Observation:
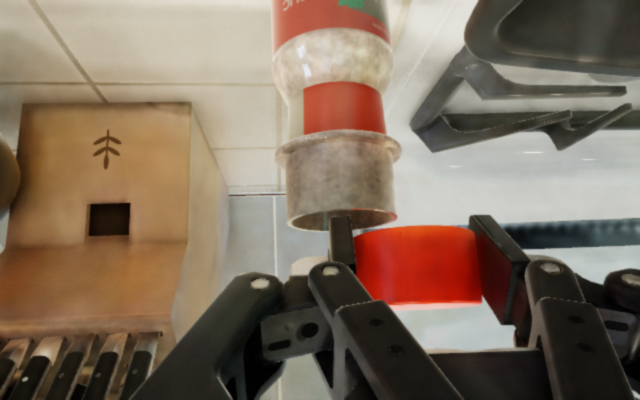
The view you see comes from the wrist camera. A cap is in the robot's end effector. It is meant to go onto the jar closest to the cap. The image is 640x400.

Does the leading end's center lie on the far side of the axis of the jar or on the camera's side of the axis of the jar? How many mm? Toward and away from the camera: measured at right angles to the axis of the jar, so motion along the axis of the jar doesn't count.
8 mm to the far side
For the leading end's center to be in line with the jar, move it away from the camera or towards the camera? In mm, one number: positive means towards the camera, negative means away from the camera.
8
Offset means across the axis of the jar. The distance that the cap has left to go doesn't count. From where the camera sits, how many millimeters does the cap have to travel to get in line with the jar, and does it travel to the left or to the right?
23 mm, to the left
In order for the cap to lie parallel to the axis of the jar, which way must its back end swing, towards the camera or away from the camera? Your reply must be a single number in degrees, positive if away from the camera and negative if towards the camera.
2
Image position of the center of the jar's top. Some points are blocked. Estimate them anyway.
(342, 221)
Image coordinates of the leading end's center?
(410, 238)
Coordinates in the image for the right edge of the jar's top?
(398, 217)
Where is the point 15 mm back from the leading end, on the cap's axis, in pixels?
(414, 281)
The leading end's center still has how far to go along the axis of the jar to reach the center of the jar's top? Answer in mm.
6 mm
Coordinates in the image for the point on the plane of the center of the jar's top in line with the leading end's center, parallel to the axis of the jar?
(409, 221)
